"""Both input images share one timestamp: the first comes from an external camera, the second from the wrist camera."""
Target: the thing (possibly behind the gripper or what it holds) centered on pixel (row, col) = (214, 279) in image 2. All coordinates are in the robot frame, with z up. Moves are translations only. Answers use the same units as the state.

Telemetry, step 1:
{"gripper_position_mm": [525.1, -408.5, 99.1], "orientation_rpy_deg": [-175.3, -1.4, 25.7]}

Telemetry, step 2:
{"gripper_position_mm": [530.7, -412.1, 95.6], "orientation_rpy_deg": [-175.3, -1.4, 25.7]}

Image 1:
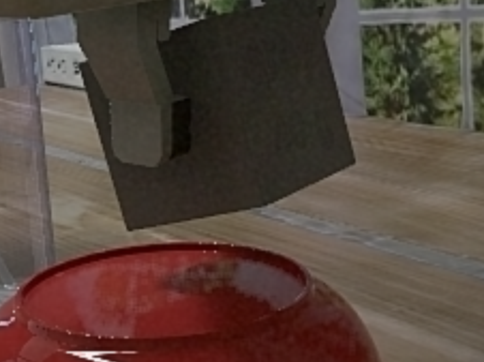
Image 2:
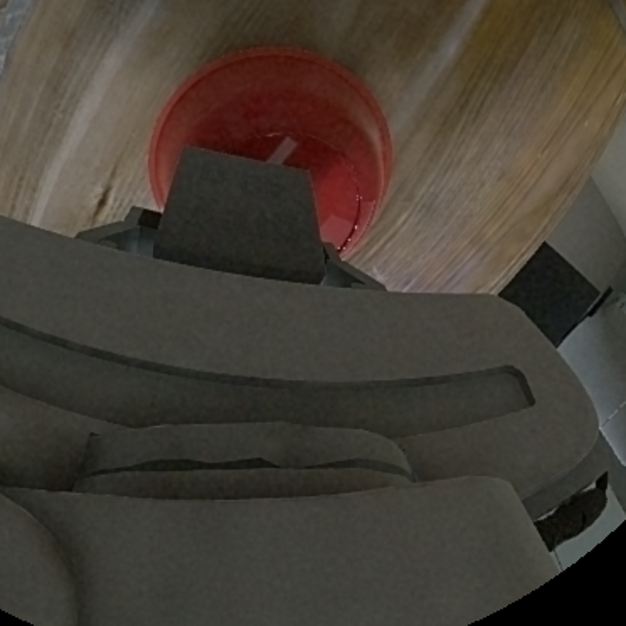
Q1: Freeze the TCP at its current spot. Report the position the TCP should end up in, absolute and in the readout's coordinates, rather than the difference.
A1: [530.7, -412.1, 95.6]
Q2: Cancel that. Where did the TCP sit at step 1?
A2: [525.1, -408.5, 99.1]
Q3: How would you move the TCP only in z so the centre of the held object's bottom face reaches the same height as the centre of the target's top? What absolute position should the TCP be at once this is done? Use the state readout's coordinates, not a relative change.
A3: [530.7, -412.1, 72.6]
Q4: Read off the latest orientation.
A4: [-175.3, -1.4, 25.7]
